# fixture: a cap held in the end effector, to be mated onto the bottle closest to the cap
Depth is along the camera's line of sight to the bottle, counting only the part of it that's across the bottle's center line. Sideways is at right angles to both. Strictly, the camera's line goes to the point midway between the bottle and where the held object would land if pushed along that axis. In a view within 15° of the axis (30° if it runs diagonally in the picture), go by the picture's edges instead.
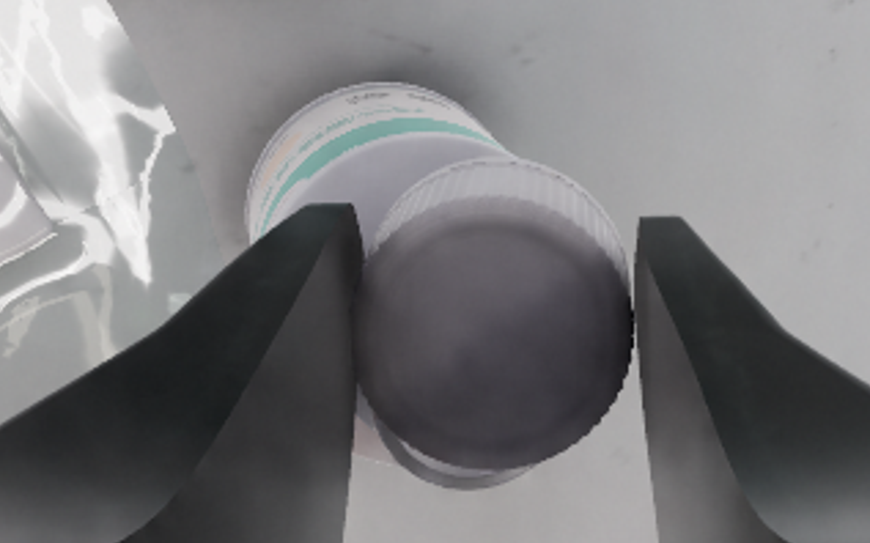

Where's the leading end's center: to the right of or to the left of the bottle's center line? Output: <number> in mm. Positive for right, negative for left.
8.0
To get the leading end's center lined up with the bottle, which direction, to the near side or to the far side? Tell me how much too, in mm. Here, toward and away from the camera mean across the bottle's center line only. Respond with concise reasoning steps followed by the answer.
Leading end at [497, 285], bottle at [475, 392]
Gap along the axis ≈ 3.2 mm
Pushed straight on, it lands at [492, 278]
Its miss has a component of 88.1 px to the near side
Scale that way ≈ 8.63 px/mm
Offset = 88.1 / 8.63 = 10.2 mm
=> Far side, 10.2 mm
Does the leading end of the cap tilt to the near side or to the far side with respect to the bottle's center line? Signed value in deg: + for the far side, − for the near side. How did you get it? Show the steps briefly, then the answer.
Leading end at [497, 285]
20 mm back along its center line: [490, 337]
If it were straight, that would be at [535, 338]
The difference has a component of 23.3 px to the near side
At about 9.99 px/mm, that's 23.3 / 9.99 = 2.3 mm
Its rear end leans asin(2.3 / 20) = 7° that way, so its leading end points to the far side
=> 7
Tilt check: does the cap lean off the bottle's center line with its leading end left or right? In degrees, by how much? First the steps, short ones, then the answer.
Leading end at [497, 285]
20 mm back along its center line: [490, 337]
If it were straight, that would be at [535, 338]
The difference has a component of 38.1 px left
At about 10.64 px/mm, that's 38.1 / 10.64 = 3.6 mm
Its rear end leans asin(3.6 / 20) = 10° that way, so its leading end points right
=> Right, 10°
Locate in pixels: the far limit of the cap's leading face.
[561, 395]
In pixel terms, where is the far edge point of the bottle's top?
[526, 474]
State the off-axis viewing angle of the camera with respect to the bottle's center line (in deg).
21°
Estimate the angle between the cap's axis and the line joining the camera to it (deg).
14°
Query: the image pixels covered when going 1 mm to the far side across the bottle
8.5
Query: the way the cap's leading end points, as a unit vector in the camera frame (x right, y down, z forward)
[-0.01, -0.17, 0.99]
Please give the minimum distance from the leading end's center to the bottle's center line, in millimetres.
13.0 mm
